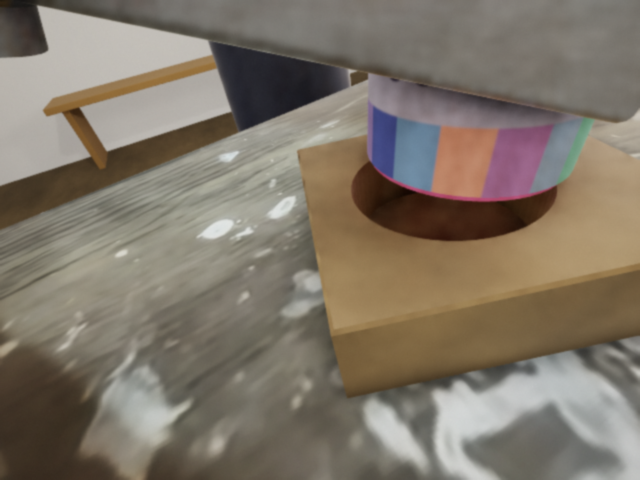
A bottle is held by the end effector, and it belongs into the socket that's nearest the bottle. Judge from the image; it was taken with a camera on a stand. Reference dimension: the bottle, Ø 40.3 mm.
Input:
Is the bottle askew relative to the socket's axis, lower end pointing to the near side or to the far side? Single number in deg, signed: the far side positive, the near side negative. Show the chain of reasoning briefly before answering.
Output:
Lower end at [460, 157]
10 mm back along its center line: [469, 110]
If it were straight, that would be at [465, 111]
The difference has a component of 1.0 px to the far side
At about 1.87 px/mm, that's 1.0 / 1.87 = 0.5 mm
Its tail end leans asin(0.5 / 10) = 3° that way, so its lower end points to the near side
Answer: -3
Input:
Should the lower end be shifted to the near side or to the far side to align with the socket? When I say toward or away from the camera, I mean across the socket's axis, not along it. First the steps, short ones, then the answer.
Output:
Lower end at [460, 157], socket at [444, 179]
Gap along the axis ≈ 3.8 mm
Pushed straight in, it lands at [458, 173]
Its miss has a component of 6.9 px to the far side
Scale that way ≈ 2.29 px/mm
Offset = 6.9 / 2.29 = 3.0 mm
Answer: near side
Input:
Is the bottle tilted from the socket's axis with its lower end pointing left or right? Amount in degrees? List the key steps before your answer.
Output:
Lower end at [460, 157]
10 mm back along its center line: [469, 110]
If it were straight, that would be at [465, 111]
The difference has a component of 4.4 px right
At about 5.46 px/mm, that's 4.4 / 5.46 = 0.8 mm
Its tail end leans asin(0.8 / 10) = 5° that way, so its lower end points left
Answer: left, 5 degrees
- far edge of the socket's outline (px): [449, 139]
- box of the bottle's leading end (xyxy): [369, 125, 565, 206]
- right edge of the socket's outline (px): [556, 181]
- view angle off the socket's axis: 59 degrees
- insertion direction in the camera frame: [0.17, 0.76, 0.63]
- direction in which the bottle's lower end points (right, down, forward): [0.08, 0.78, 0.62]
